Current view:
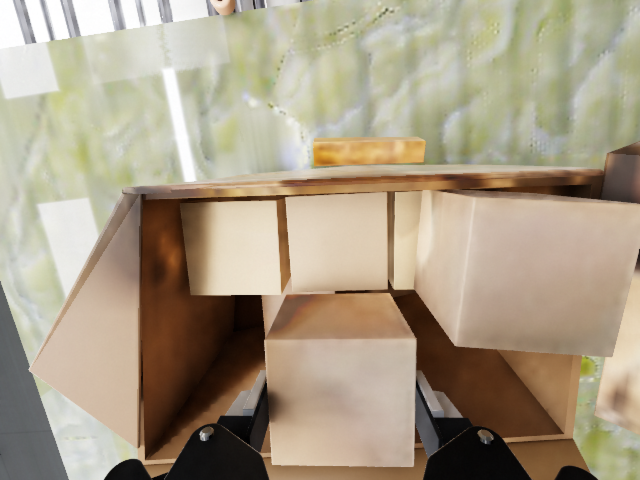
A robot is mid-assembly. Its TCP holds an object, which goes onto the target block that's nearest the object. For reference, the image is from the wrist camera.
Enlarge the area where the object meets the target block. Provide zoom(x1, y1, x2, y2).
zoom(220, 200, 490, 470)
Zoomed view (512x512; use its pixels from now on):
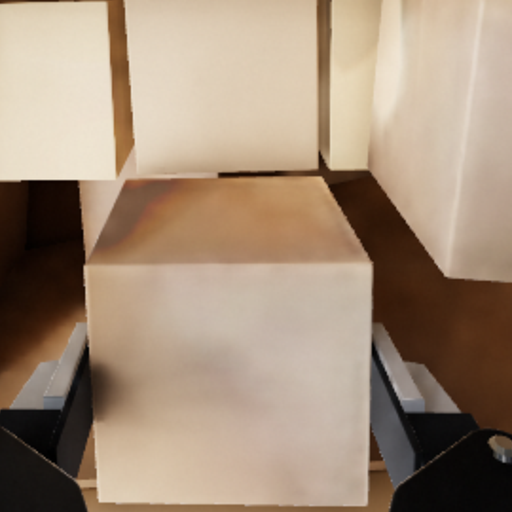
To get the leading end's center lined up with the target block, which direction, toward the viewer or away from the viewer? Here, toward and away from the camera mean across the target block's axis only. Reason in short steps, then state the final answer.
Leading end at [224, 265], target block at [149, 201]
Gap along the axis ≈ 50.4 mm
Pushed straight on, it lands at [224, 198]
Its miss has a component of 15.2 px toward the viewer
Scale that way ≈ 2.3 px/mm
Offset = 15.2 / 2.3 = 6.6 mm
=> away
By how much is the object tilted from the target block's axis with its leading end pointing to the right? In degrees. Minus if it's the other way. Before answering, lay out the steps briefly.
Leading end at [224, 265]
50 mm back along its center line: [228, 373]
If it were straight, that would be at [225, 382]
The difference has a component of 1.9 px to the right
At about 4.46 px/mm, that's 1.9 / 4.46 = 0.4 mm
Its rear end leans asin(0.4 / 50) = 0° that way
=> 0
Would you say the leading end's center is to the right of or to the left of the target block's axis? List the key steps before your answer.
Leading end at [224, 265], target block at [149, 201]
Gap along the axis ≈ 50.4 mm
Pushed straight on, it lands at [224, 198]
Its miss has a component of 73.7 px to the right
Scale that way ≈ 2.46 px/mm
Offset = 73.7 / 2.46 = 30.0 mm
=> right
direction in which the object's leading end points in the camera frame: [0.04, -0.15, 0.99]
